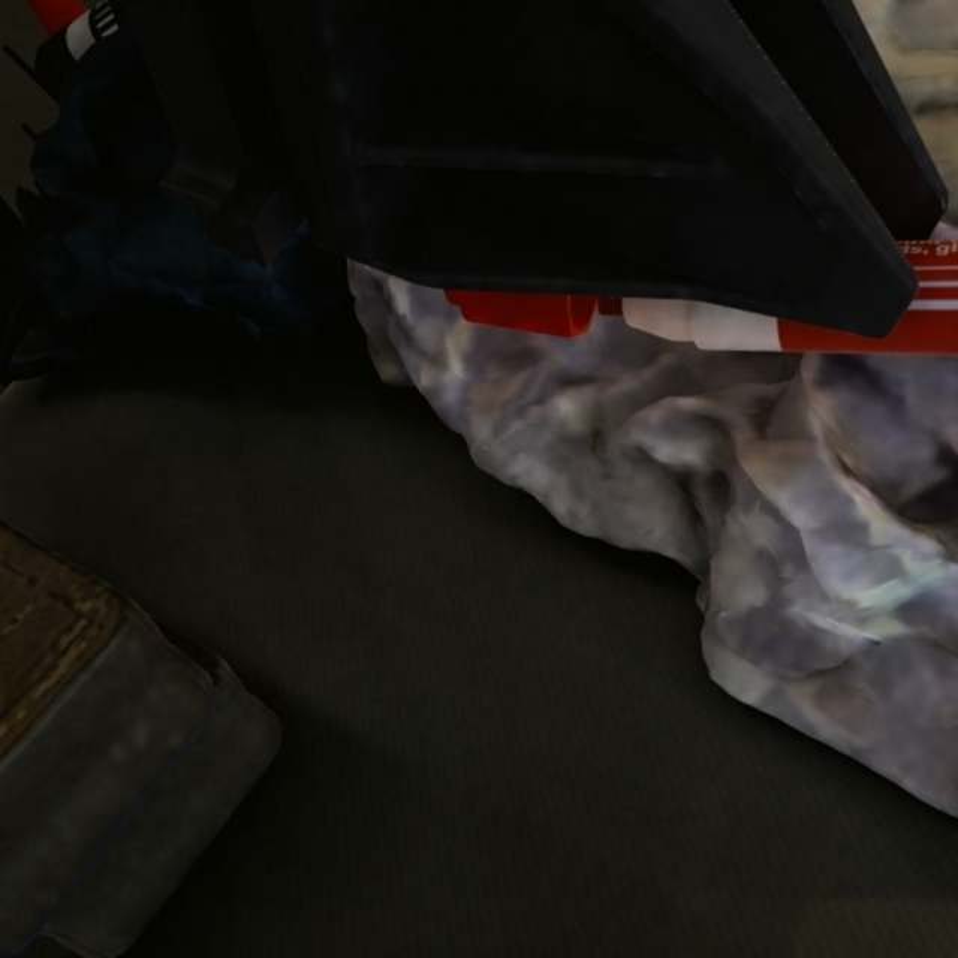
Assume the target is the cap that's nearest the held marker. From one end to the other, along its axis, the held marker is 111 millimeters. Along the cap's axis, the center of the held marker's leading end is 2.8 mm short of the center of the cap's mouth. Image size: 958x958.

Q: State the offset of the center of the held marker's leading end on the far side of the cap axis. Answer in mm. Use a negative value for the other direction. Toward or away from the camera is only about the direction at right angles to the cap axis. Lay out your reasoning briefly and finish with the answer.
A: Leading end at x=599, y=300, cap at x=584, y=290
Gap along the axis ≈ 2.8 mm
Pushed straight in, it lands at x=585, y=298
Its miss has a component of 1.5 px away from the camera
Scale that way ≈ 1.86 px/mm
Offset = 1.5 / 1.86 = 0.8 mm
=> 0.8
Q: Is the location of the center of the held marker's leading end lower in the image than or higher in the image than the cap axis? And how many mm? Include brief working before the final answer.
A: Leading end at x=599, y=300, cap at x=584, y=290
Gap along the axis ≈ 2.8 mm
Pushed straight in, it lands at x=585, y=298
Its miss has a component of 8.0 px down in the image
Scale that way ≈ 5.63 px/mm
Offset = 8.0 / 5.63 = 1.4 mm
=> 1.4 mm lower
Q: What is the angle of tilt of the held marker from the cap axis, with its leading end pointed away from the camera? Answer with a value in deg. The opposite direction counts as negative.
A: 4
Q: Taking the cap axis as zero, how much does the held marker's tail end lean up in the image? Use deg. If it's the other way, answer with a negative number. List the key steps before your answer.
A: Leading end at x=599, y=300
50 mm back along its center line: x=903, y=298
If it were straight, that would be at x=899, y=335
The difference has a component of 36.8 px up in the image
At about 6.64 px/mm, that's 36.8 / 6.64 = 5.5 mm
Its tail end leans asin(5.5 / 50) = 6° that way, so its leading end points down in the image
=> 6
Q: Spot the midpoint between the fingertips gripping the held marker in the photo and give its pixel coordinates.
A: x=920, y=263
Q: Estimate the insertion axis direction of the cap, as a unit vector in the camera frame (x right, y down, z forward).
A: [-0.89, -0.19, 0.41]
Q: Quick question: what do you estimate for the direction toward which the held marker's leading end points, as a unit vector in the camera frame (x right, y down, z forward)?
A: [-0.86, -0.09, 0.49]
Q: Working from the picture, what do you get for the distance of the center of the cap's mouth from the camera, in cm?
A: 16.4 cm
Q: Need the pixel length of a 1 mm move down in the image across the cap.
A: 5.7
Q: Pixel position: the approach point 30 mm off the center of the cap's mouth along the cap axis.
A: x=752, y=309
